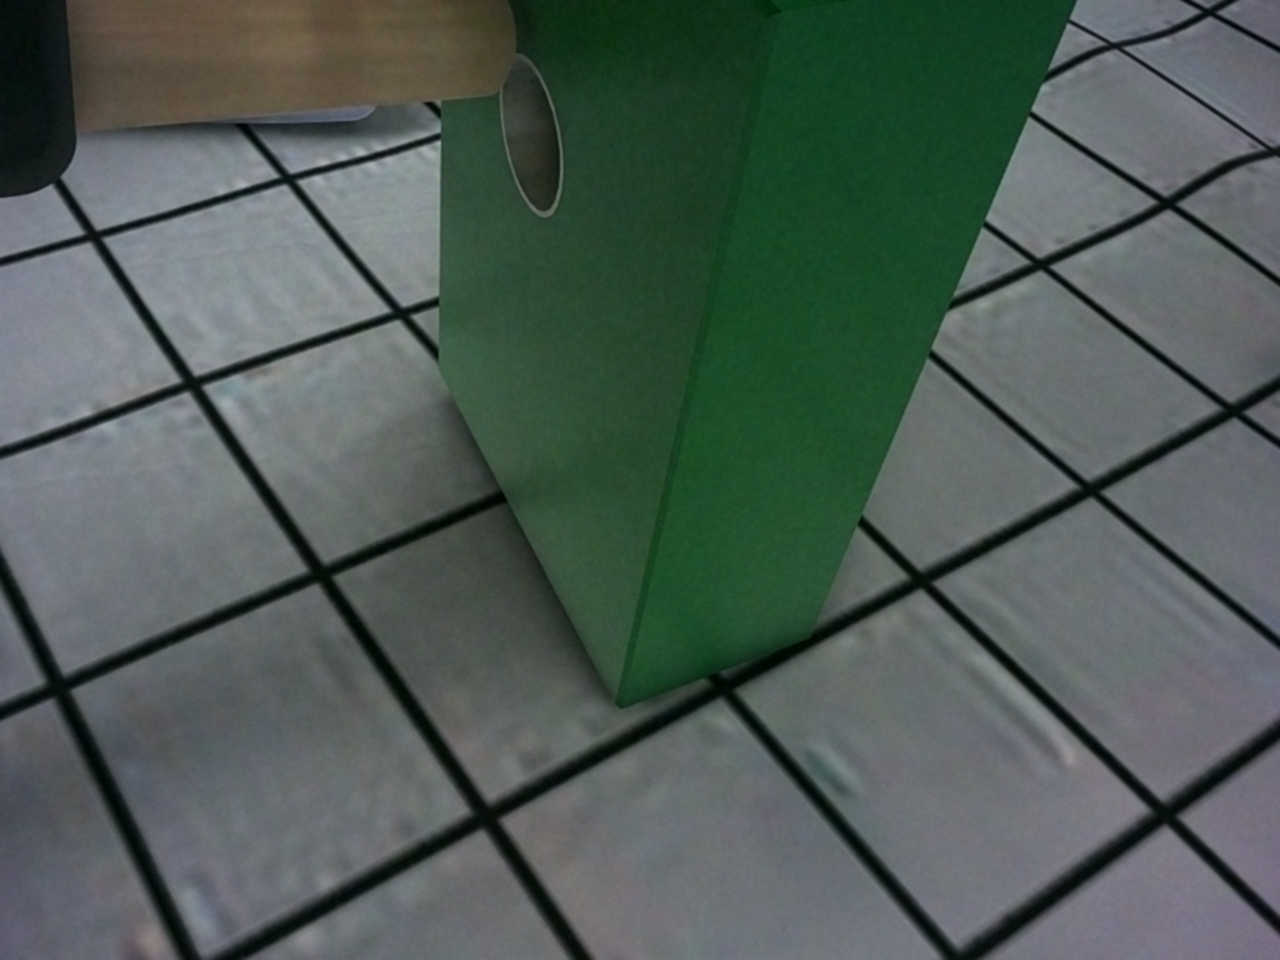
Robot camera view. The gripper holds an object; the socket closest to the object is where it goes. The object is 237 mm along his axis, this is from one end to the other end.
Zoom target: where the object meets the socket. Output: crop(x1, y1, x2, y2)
crop(0, 0, 710, 710)
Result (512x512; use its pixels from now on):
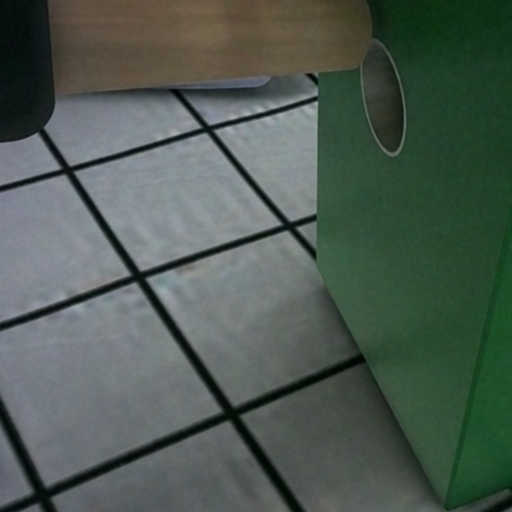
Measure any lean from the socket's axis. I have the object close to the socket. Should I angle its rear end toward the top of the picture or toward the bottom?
Bottom
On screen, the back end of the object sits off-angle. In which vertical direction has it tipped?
Up
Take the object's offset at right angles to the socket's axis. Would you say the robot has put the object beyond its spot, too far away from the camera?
No
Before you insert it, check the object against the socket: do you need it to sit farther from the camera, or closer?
Farther
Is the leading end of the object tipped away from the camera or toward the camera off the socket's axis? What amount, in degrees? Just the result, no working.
12° away
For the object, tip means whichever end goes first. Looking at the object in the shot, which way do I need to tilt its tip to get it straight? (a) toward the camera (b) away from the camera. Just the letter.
a
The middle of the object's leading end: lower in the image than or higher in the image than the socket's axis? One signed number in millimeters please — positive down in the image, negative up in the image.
-11
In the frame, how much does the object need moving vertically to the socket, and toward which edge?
11 mm, toward the bottom edge
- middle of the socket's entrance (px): [382, 98]
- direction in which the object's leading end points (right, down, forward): [0.80, -0.21, 0.56]
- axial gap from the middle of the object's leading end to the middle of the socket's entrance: 3 mm
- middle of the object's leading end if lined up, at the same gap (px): [366, 102]
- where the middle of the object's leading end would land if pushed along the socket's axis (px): [372, 24]
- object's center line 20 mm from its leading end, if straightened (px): [227, 48]
